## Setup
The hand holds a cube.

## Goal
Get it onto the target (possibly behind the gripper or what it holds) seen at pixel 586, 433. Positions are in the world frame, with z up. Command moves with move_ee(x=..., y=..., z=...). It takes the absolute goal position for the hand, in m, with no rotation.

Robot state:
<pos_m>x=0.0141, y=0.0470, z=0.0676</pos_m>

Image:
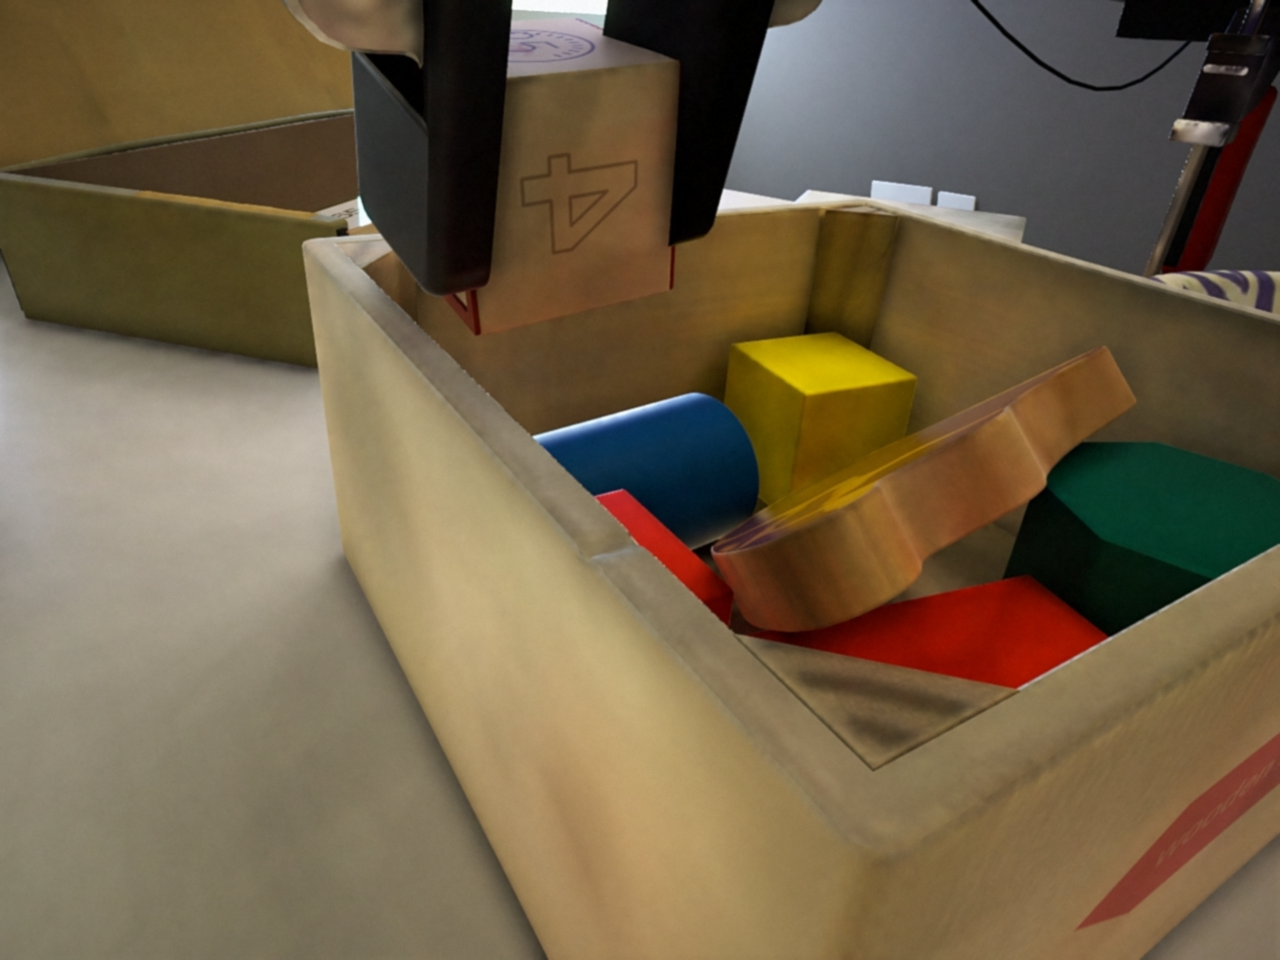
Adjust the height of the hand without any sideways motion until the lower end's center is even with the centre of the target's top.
move_ee(x=0.0141, y=0.0470, z=0.0370)
